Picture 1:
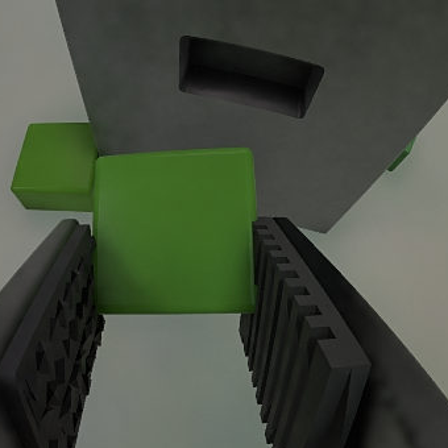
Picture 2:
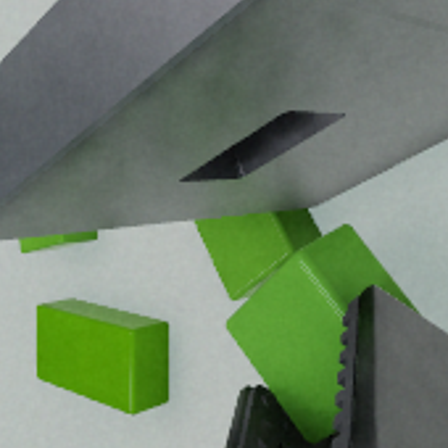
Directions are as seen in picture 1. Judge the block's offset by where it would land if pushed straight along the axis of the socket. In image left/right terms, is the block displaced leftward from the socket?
Yes
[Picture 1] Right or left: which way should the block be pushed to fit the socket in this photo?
It should be pushed to the right.
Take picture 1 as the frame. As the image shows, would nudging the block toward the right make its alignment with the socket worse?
No
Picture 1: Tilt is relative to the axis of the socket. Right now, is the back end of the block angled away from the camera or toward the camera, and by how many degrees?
Away from the camera, 10 degrees
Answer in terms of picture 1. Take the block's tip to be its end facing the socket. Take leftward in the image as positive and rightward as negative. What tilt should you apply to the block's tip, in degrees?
-15°
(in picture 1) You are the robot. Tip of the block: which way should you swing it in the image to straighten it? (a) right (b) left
a
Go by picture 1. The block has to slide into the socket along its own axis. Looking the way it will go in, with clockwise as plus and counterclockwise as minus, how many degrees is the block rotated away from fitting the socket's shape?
-7°
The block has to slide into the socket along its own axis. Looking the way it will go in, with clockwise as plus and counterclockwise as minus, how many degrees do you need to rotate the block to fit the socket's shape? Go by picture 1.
+7°
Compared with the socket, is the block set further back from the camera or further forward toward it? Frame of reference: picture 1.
Further back
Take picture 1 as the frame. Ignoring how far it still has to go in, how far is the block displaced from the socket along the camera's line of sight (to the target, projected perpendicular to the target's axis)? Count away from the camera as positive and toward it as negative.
+6.9 mm
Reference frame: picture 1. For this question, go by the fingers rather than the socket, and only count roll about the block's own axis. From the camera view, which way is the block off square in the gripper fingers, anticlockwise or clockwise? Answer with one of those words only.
anticlockwise
